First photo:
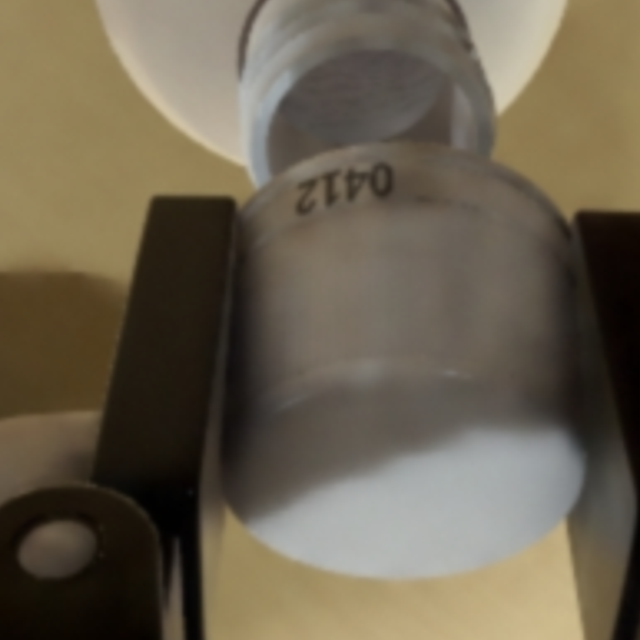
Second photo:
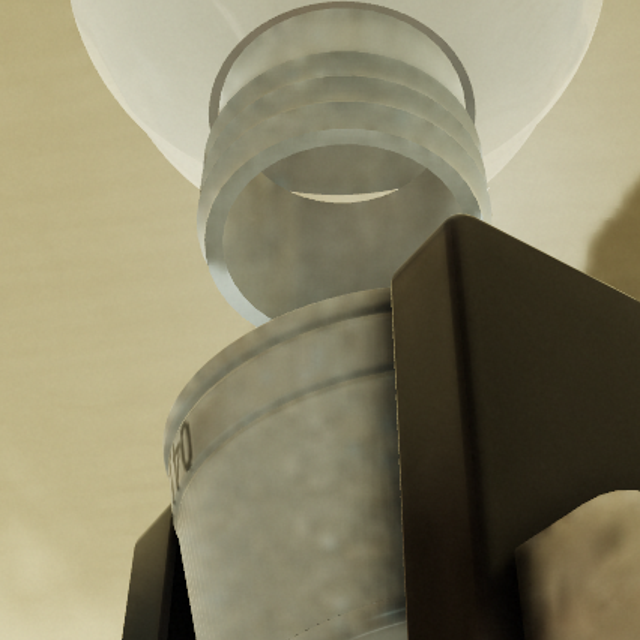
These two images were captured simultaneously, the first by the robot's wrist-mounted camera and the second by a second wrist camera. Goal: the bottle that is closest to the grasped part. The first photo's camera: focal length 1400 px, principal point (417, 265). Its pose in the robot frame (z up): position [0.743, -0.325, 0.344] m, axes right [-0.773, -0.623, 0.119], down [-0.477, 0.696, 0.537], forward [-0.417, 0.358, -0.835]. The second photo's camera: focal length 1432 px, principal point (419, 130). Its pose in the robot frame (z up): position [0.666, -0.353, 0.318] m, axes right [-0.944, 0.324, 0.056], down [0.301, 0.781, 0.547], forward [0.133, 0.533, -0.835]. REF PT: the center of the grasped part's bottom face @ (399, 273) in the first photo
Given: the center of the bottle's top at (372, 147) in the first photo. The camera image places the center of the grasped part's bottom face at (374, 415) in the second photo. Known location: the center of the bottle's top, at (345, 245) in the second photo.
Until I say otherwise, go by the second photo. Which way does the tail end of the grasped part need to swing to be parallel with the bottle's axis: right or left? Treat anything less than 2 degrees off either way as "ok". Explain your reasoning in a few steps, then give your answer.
Leading end at (374, 415)
10 mm back along its center line: (399, 530)
If it were straight, that would be at (378, 515)
The difference has a component of 20.8 px right
At about 13.88 px/mm, that's 20.8 / 13.88 = 1.5 mm
Its tail end leans asin(1.5 / 10) = 9° that way, so its leading end points left
Answer: Left
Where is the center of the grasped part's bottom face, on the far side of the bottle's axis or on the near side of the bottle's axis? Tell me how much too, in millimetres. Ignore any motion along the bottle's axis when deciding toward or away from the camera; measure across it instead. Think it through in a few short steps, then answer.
The second photo: leading end at (374, 415), bottle at (345, 245)
The first photo: leading end at (399, 273), bottle at (372, 147)
Let g be the gap along the axis, d the offset away from the second photo's camera, and s the offset to the right in the second photo
s ≈ 1.9 mm
In the second photo it looks 13.2 mm out along the axis: 0.61 g + 0.79 d - 0.01 s = 13.2
In the first photo it looks 0.2 mm across the axis (right is positive): -0.92 d + 0.4 s = 0.2
Solving: g = 20.9 mm, d = 0.6 mm
Answer: 0.6 mm to the far side
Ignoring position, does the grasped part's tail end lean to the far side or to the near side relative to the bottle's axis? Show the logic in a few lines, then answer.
If it were straight, the grasped part would be seen about 44° from end-on
It's seen about 57° from end-on
Its tail end leans 57 - 44 = 13° to the far side, so its leading end points to the near side
Answer: Far side
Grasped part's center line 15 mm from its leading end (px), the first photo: (401, 404)
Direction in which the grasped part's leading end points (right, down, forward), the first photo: [-0.02, -0.73, 0.69]
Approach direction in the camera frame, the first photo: [-0.12, -0.54, 0.84]
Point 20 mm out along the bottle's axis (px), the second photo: (349, 403)
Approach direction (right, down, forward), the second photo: [-0.06, -0.55, 0.84]
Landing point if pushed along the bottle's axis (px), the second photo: (367, 250)
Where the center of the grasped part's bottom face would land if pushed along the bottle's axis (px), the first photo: (377, 164)
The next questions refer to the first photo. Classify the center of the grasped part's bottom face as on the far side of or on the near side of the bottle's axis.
Far side
